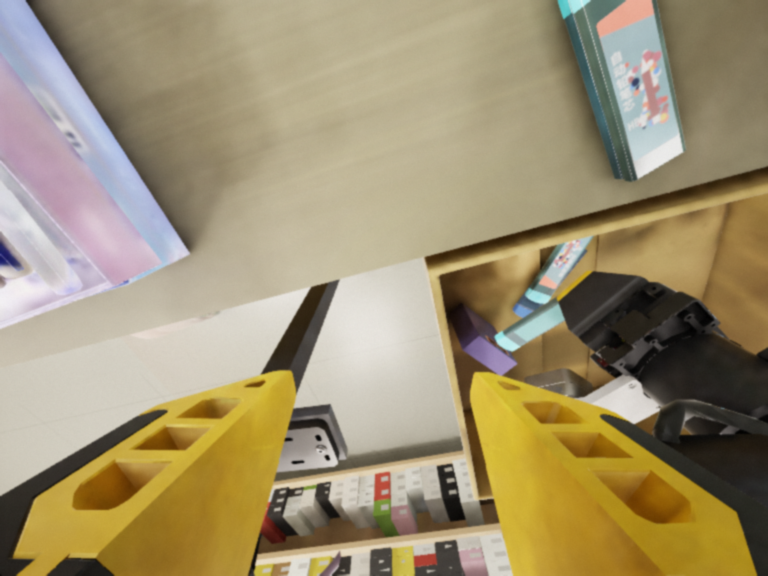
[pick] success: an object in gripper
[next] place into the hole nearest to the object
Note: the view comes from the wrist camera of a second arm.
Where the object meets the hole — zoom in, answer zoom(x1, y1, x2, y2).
zoom(470, 260, 590, 380)
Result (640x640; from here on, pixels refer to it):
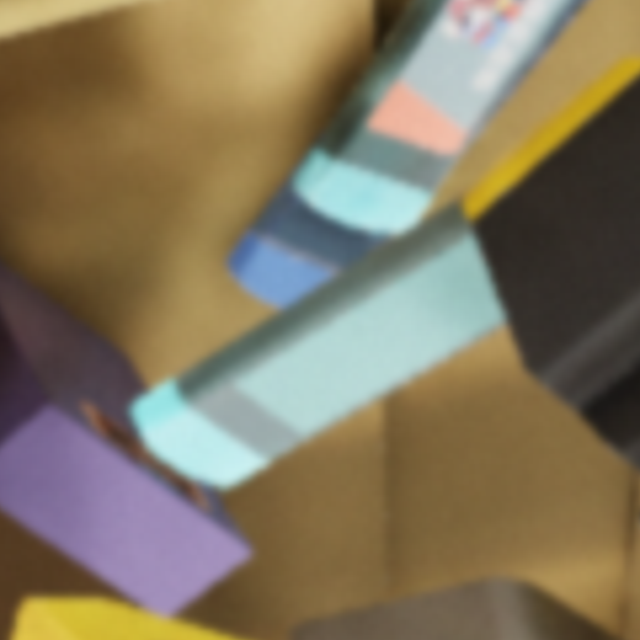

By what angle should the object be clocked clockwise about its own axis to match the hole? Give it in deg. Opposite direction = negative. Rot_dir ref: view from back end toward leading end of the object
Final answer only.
4

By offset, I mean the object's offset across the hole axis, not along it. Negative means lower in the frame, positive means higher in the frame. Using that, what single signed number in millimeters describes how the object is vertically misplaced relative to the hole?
-2.0 mm

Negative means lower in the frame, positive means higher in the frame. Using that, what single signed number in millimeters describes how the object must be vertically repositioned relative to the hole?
+2.0 mm

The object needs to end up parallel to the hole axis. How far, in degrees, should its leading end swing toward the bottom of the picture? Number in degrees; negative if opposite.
7

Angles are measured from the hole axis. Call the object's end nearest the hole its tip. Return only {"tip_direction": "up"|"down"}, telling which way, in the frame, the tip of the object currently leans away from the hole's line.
{"tip_direction": "up"}

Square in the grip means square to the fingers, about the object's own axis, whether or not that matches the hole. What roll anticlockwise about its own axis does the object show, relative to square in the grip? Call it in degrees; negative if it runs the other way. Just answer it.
-1

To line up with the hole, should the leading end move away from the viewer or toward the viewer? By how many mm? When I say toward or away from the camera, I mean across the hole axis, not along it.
Unclear from this view: somewhere between 16.0 mm toward and 7.0 mm away. I'd look again from closer, or from another side.

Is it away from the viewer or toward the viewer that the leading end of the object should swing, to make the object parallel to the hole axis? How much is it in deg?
Toward, 8 deg

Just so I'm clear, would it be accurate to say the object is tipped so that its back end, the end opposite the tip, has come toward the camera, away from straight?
Yes
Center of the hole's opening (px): (147, 456)
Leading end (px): (165, 454)
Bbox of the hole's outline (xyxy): [90, 408, 203, 505]
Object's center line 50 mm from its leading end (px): (367, 331)
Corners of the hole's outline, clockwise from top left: (90, 408), (186, 477), (203, 505), (105, 434)
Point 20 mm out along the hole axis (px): (216, 399)
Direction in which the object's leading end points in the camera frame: [-0.60, 0.61, 0.51]
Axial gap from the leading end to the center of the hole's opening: 3.7 mm
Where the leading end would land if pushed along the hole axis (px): (152, 465)
